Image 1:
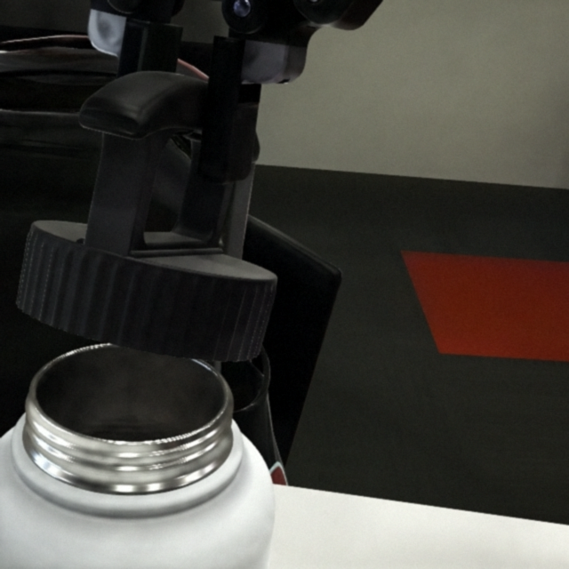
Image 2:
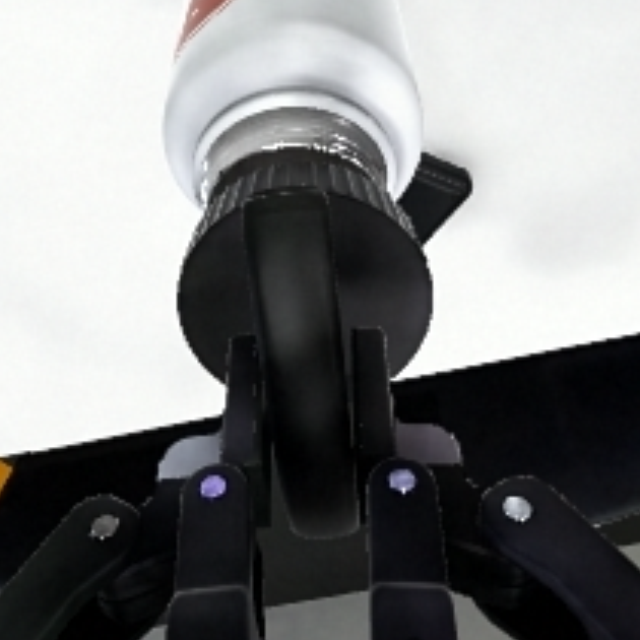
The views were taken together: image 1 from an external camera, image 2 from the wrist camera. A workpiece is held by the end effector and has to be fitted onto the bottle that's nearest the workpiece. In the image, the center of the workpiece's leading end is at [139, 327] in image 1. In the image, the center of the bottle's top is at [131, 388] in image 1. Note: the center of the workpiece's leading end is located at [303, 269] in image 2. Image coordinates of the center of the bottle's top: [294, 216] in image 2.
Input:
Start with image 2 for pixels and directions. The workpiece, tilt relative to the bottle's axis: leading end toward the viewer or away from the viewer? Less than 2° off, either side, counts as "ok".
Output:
away
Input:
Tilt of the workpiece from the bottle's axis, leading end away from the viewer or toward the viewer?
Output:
away
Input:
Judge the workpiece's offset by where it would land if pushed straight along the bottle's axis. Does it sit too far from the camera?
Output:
Yes.
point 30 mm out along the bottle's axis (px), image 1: [135, 294]
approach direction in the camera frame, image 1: [-0.10, 0.90, 0.42]
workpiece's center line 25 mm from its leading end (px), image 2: [305, 315]
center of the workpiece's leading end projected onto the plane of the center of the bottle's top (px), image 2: [302, 219]
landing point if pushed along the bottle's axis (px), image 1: [136, 392]
